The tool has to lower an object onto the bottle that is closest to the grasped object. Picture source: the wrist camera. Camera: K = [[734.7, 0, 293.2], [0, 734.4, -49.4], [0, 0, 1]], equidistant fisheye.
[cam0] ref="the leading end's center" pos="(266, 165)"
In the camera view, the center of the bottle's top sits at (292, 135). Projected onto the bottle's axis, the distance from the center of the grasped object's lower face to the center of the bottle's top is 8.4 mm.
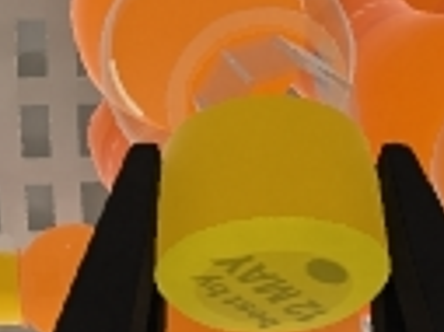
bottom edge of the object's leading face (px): (266, 223)
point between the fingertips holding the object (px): (269, 165)
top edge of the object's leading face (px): (267, 93)
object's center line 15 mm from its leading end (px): (272, 262)
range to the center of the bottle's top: 10.8 cm
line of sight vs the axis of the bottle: 30.4°
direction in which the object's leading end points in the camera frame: [-0.07, -0.58, 0.82]
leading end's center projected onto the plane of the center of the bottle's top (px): (248, 141)
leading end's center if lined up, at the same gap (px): (313, 159)
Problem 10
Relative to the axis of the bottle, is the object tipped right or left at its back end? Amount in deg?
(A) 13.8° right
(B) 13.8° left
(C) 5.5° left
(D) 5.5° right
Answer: B
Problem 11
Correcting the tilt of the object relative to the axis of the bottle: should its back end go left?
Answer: no
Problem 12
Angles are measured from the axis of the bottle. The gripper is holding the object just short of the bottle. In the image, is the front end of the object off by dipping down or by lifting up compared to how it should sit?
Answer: up
